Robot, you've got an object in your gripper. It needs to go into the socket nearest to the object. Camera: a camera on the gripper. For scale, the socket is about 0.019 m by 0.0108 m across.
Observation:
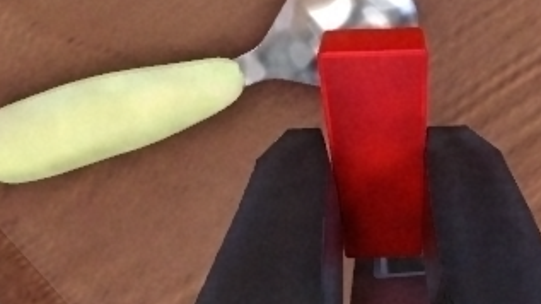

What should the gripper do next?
Tilt the object's tail end 4.6 deg left and 7.2 deg to the far side, pivoting on its leading end. Move the object 8.5 mm right. Then slide it straight in.

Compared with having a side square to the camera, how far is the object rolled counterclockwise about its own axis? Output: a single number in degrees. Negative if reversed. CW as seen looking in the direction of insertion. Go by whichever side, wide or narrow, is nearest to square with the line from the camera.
-2.3
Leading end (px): [383, 242]
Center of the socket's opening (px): [423, 252]
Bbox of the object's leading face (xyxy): [344, 226, 423, 260]
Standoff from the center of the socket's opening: 3.7 mm
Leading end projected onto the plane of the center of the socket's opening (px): [385, 254]
